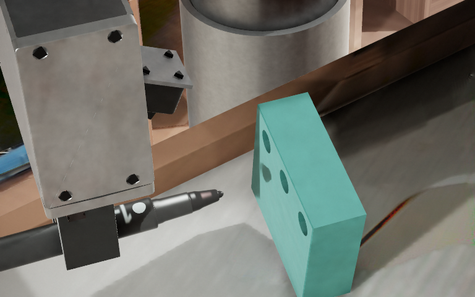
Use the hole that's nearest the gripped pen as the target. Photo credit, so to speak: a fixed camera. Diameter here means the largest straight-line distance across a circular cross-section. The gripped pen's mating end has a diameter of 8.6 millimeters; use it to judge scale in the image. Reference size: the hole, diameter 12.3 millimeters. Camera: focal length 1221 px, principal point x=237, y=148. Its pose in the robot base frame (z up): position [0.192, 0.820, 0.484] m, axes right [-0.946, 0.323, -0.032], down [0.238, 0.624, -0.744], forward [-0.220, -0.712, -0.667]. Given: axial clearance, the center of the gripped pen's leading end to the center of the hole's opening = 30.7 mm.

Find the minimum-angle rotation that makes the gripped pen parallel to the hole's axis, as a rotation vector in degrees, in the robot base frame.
[0, -2, 1]
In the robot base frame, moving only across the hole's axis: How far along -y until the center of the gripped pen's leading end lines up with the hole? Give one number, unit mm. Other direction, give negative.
-2.8
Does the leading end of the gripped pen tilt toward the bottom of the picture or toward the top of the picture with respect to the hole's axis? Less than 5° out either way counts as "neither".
neither
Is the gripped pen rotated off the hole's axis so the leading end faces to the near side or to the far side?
near side
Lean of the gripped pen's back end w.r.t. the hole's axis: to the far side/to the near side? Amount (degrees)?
2° to the far side
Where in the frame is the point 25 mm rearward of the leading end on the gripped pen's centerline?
x=174, y=206
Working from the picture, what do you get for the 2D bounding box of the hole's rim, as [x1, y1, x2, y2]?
[279, 169, 288, 193]
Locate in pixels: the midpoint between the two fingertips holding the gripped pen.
x=86, y=241
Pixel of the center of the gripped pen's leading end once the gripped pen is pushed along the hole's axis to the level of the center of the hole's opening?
x=282, y=177
